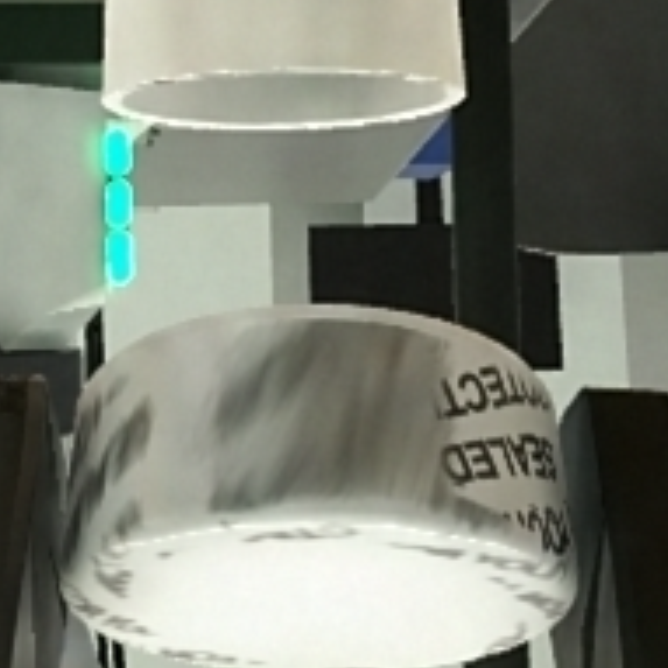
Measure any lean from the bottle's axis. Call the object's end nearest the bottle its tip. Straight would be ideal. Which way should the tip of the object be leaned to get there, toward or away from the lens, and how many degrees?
Toward the lens, 26°
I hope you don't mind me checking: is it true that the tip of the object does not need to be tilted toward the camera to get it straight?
No
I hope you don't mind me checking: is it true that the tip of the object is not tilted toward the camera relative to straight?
Yes
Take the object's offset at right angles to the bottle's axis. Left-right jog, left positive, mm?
2 mm
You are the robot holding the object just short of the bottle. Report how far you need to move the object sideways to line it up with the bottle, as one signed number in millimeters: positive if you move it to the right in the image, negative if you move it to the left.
-2 mm
